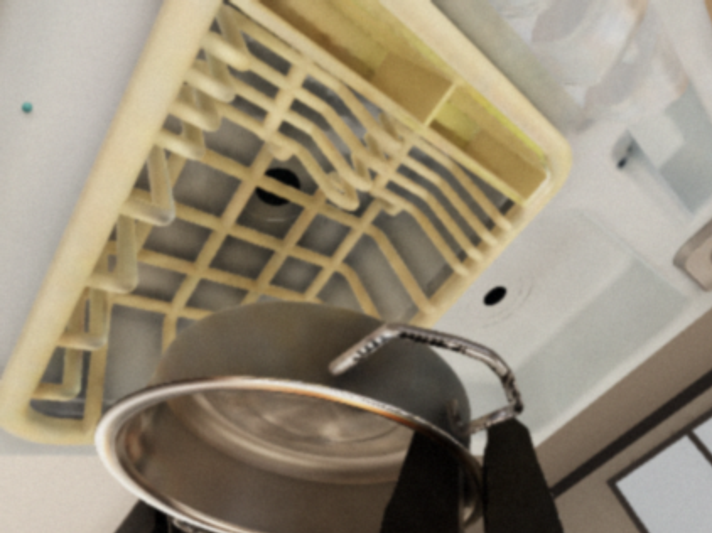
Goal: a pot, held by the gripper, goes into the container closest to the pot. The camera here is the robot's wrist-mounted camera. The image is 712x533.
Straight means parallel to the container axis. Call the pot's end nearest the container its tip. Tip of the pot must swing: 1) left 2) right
1
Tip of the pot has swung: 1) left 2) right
2
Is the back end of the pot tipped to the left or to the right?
left
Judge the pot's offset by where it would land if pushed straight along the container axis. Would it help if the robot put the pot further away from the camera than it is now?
No
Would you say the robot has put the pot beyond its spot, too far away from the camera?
Yes
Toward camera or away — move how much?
7.6 mm toward the camera.
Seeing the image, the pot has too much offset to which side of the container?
The left
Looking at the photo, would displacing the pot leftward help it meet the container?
No
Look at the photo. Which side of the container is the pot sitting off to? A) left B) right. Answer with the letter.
A
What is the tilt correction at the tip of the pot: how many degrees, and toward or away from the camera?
5° toward the camera
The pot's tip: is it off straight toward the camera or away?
Away, by 5°.
